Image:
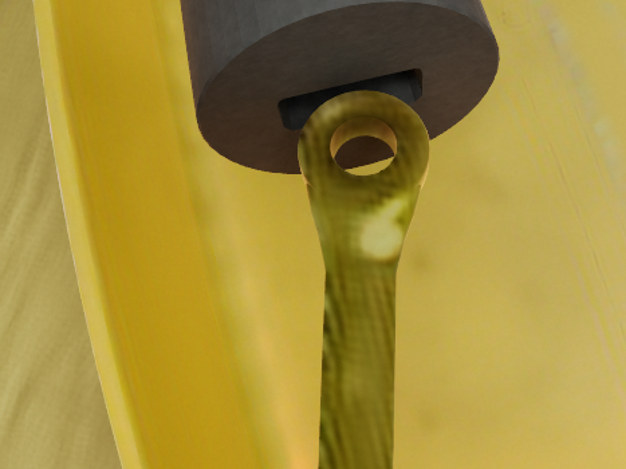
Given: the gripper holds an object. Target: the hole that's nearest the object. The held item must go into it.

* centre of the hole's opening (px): (351, 100)
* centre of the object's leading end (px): (365, 98)
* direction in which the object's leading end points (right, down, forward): [0.01, -0.91, 0.40]
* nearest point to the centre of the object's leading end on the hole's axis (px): (356, 118)
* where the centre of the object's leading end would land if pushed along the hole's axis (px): (360, 79)
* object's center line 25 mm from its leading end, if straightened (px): (399, 222)
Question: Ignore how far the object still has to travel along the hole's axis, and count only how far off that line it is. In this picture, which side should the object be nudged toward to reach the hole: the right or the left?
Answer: It should be nudged toward the left.
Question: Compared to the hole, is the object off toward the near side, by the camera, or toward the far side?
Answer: Toward the near side, 6 mm.
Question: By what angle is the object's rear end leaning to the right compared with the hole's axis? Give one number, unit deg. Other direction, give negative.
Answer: -14
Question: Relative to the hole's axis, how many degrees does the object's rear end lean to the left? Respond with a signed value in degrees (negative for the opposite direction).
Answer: 14
